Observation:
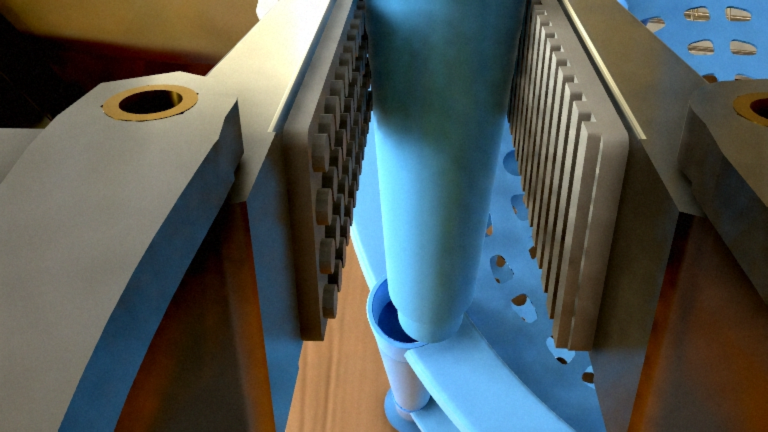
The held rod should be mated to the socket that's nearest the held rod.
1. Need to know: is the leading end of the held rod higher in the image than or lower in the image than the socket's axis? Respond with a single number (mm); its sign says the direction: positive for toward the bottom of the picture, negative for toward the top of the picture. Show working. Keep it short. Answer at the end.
Leading end at (430, 313), socket at (408, 306)
Gap along the axis ≈ 3.9 mm
Pushed straight in, it lands at (430, 316)
Its miss has a component of 9.5 px toward the bottom of the picture
Scale that way ≈ 3.65 px/mm
Offset = 9.5 / 3.65 = 2.6 mm
Answer: 2.6

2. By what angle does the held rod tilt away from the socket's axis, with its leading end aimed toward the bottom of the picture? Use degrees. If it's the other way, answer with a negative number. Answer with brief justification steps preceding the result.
Leading end at (430, 313)
50 mm back along its center line: (434, 220)
If it were straight, that would be at (435, 262)
The difference has a component of 43.2 px toward the top of the picture
At about 4.72 px/mm, that's 43.2 / 4.72 = 9.2 mm
Its rear end leans asin(9.2 / 50) = 11° that way, so its leading end points toward the bottom of the picture
Answer: 11
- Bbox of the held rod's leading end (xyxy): [398, 283, 462, 344]
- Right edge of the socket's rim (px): (444, 306)
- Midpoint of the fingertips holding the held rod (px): (442, 51)
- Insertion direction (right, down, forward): [0.04, 0.33, 0.94]
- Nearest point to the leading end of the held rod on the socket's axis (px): (408, 303)
